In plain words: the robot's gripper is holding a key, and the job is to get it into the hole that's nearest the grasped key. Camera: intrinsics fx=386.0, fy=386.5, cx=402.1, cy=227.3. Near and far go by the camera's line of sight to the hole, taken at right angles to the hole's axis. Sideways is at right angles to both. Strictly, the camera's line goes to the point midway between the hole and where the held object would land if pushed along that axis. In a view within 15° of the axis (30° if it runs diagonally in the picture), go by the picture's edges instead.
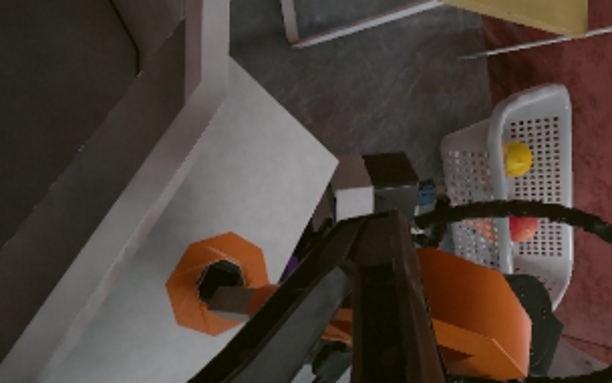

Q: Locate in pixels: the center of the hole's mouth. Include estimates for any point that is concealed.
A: (223, 283)
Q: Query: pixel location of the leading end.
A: (218, 302)
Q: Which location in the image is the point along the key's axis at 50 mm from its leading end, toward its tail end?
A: (342, 313)
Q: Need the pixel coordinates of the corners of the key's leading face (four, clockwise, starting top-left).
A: (214, 287), (231, 296), (221, 316), (203, 308)
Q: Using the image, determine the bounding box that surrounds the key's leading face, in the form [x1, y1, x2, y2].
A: [203, 287, 231, 316]
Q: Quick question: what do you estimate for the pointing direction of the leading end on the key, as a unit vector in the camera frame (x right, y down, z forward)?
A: [-0.85, 0.05, 0.52]
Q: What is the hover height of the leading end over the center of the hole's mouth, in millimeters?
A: 5.2 mm
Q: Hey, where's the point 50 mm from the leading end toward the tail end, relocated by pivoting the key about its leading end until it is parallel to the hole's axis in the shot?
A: (322, 349)
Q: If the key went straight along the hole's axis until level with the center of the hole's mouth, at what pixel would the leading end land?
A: (210, 299)
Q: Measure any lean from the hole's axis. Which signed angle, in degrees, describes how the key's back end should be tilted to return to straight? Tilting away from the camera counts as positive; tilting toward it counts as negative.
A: -3°
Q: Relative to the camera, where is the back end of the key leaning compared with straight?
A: Away from the camera
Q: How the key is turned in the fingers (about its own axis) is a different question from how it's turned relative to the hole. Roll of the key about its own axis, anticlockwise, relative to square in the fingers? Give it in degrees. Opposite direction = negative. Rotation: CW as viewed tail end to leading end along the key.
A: 6
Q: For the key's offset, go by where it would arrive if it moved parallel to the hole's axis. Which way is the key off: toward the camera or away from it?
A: Toward the camera, 1.4 mm.
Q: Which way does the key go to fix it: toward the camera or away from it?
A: Away from the camera, 1.4 mm.
